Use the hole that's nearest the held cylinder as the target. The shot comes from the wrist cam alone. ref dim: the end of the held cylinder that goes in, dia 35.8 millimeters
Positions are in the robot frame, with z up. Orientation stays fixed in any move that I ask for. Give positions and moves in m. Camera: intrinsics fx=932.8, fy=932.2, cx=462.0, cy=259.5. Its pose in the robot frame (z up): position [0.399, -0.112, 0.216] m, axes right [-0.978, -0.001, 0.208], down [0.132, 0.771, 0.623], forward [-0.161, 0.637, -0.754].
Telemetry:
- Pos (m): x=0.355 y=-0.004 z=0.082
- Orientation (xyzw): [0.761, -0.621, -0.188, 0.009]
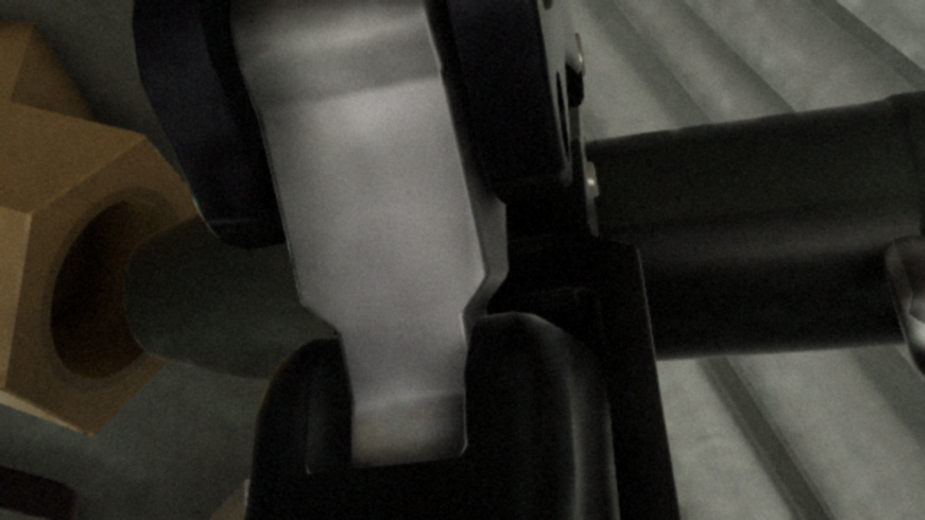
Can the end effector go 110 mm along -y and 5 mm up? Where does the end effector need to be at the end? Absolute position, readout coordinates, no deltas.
x=0.355 y=-0.114 z=0.087

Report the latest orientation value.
[0.761, -0.621, -0.188, 0.009]
